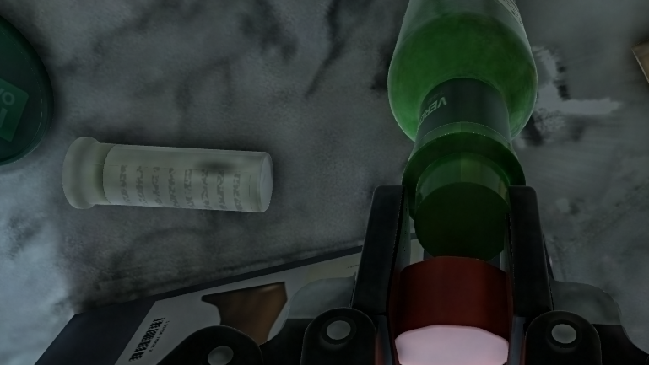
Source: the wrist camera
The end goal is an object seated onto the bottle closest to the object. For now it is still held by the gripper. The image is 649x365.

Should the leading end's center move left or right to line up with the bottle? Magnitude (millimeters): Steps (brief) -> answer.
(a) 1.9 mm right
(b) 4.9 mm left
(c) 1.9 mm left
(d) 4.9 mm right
Leading end at (453, 285), bottle at (463, 226)
Gap along the axis ≈ 6.6 mm
Pushed straight on, it lands at (453, 266)
Its miss has a component of 9.3 px left
Scale that way ≈ 4.81 px/mm
Offset = 9.3 / 4.81 = 1.9 mm
Answer: a

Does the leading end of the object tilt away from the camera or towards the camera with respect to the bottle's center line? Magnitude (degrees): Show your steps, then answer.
If it were straight, the object would be seen about 37° from end-on
It's seen about 61° from end-on
Its back end leans 61 - 37 = 24° away from the camera, so its leading end points towards the camera
Answer: Towards, 24 deg

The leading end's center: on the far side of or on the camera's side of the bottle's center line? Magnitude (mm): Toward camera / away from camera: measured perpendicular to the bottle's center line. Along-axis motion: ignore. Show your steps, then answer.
Leading end at (453, 285), bottle at (463, 226)
Gap along the axis ≈ 6.6 mm
Pushed straight on, it lands at (453, 266)
Its miss has a component of 40.8 px away from the camera
Scale that way ≈ 4.03 px/mm
Offset = 40.8 / 4.03 = 10.1 mm
Answer: Far side, 10.1 mm

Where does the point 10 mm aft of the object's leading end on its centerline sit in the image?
(452, 331)

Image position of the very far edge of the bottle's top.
(462, 267)

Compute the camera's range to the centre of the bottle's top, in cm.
13.8 cm

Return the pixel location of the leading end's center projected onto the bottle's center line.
(463, 243)

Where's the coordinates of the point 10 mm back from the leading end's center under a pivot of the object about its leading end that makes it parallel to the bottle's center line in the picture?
(452, 317)
